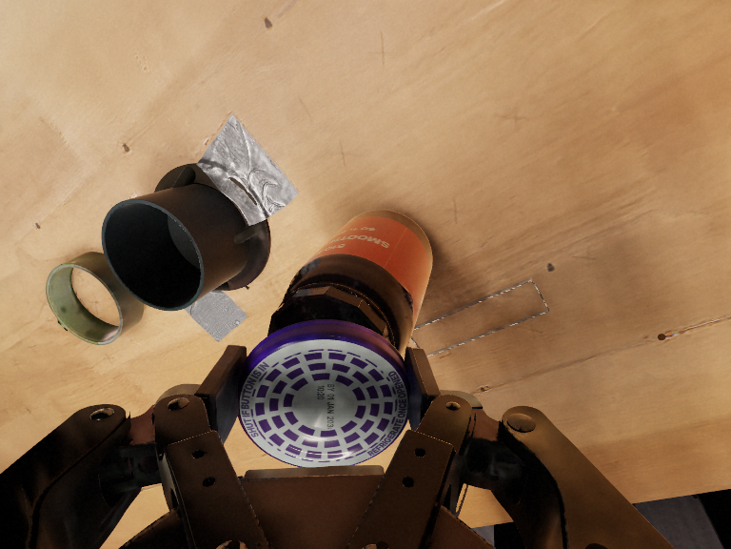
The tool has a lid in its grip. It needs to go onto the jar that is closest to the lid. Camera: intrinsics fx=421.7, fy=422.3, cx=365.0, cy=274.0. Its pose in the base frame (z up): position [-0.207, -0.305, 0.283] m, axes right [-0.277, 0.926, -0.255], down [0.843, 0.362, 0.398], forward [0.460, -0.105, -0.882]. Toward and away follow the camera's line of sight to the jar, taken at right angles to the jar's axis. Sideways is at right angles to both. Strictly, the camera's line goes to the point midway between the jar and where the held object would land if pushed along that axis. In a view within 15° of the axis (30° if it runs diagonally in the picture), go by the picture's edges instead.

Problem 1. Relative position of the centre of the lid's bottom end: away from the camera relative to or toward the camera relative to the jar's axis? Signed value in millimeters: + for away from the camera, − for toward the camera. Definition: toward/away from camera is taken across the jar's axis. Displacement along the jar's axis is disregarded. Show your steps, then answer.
Leading end at (325, 391), jar at (325, 352)
Gap along the axis ≈ 29.6 mm
Pushed straight on, it lands at (347, 349)
Its miss has a component of 12.8 px toward the camera
Scale that way ≈ 1.73 px/mm
Offset = 12.8 / 1.73 = 7.4 mm
So: -7.4
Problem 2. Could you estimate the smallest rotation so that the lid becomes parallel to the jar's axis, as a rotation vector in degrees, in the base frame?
[18, 4, 0]
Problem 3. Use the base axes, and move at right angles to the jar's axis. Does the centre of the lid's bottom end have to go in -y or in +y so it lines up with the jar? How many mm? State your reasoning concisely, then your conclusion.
Move right ≈ -8.2 mm, along [0.16, 0.99, 0.00]
Move away from the camera ≈ 7.4 mm, along [0.99, -0.16, 0.00]
y: -8.2 × 0.99 + 7.4 × -0.16 = -9.3 mm
So: -y, 9.3 mm
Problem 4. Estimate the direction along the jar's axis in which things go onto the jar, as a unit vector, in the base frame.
[0.00, 0.00, -1.00]
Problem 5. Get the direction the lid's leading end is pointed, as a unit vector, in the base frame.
[0.07, -0.30, -0.95]
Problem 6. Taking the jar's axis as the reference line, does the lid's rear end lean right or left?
right
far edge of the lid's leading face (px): (295, 449)
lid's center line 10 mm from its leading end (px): (324, 410)
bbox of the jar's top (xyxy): [267, 294, 389, 403]
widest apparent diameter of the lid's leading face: 172 px
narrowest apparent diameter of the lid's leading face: 134 px
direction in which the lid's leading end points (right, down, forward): [-0.06, -0.43, 0.90]
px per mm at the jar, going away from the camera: 1.7
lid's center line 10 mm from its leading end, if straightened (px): (316, 409)
